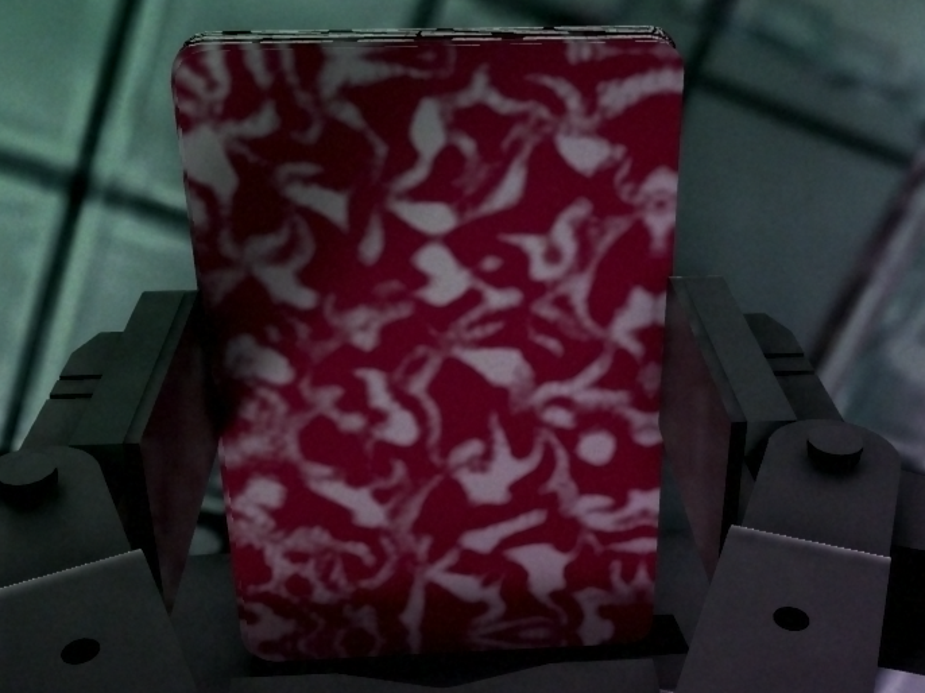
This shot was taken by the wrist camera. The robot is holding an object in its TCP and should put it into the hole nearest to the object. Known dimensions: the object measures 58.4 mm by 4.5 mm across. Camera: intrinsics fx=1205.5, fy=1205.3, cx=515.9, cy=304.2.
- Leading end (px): (448, 642)
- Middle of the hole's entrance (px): (471, 646)
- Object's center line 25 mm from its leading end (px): (444, 500)
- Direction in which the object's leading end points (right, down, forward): [0.00, 0.90, 0.44]

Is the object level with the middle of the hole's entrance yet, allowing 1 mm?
Yes
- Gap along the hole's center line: 0.9 mm
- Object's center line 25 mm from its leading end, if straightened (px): (443, 494)
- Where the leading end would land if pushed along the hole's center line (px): (448, 647)

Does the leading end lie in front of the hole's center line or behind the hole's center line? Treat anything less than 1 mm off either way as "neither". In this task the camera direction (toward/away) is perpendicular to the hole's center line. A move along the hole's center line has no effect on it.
neither

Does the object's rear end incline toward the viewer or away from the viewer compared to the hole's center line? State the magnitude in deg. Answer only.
Toward, 3°

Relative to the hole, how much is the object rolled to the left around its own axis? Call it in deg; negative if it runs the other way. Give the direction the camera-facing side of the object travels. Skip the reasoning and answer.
1
